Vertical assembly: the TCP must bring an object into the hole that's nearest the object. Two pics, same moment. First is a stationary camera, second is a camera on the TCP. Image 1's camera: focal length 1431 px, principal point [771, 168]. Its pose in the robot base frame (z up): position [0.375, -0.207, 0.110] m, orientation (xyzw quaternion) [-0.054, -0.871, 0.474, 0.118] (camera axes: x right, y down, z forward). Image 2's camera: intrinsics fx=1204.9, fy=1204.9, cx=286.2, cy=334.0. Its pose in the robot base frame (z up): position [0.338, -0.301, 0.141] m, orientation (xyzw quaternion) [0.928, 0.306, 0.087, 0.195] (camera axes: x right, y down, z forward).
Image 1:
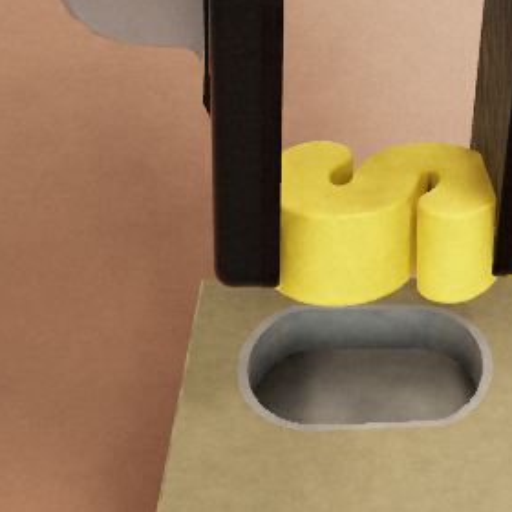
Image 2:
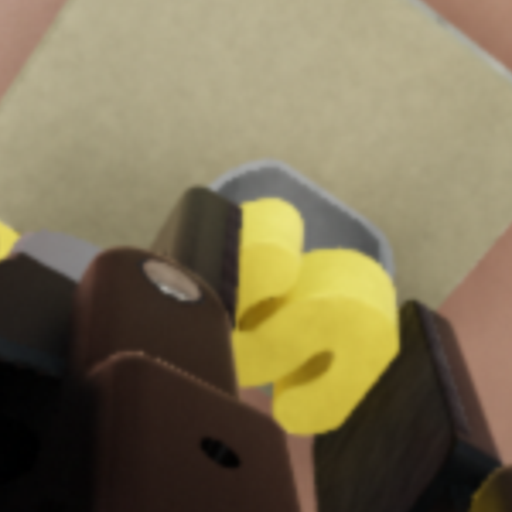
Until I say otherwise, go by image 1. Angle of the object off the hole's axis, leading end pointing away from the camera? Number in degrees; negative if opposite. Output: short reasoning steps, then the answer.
Leading end at [384, 263]
10 mm back along its center line: [384, 182]
If it were straight, that would be at [385, 189]
The difference has a component of 7.5 px away from the camera
At about 5.1 px/mm, that's 7.5 / 5.1 = 1.5 mm
Its tail end leans asin(1.5 / 10) = 9° that way, so its leading end points towards the camera
Final answer: -9

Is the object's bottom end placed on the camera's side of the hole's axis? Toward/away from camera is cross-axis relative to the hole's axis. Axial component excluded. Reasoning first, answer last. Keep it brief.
Image 1: leading end at [384, 263], hole at [367, 363]
Image 2: leading end at [288, 294], hole at [285, 265]
Let g be the gap along the axis, d the offset away from image 1's camera, and s the offset to the right in image 1
s ≈ 1.7 mm
In image 1 it looks 11.0 mm out along the axis: 0.76 g + 0.65 d = 11.0
In image 2 it looks 0.1 mm across the axis (right is positive): -0.67 d - 0.74 s = 0.1
Solving: g = 16.2 mm, d = -2.0 mm
Final answer: yes

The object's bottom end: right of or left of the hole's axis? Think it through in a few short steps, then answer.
Leading end at [384, 263], hole at [367, 363]
Gap along the axis ≈ 16.2 mm
Pushed straight in, it lands at [382, 373]
Its miss has a component of 15.3 px right
Scale that way ≈ 8.77 px/mm
Offset = 15.3 / 8.77 = 1.7 mm
Final answer: right
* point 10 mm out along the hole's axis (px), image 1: [368, 296]
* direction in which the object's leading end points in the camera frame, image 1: [-0.11, 0.91, 0.40]
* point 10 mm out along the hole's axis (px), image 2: [288, 295]
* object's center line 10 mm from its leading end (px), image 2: [285, 339]
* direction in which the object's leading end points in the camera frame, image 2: [0.04, -0.52, 0.85]
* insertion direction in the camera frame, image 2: [-0.04, -0.41, 0.91]
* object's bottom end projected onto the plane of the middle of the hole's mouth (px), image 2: [283, 246]
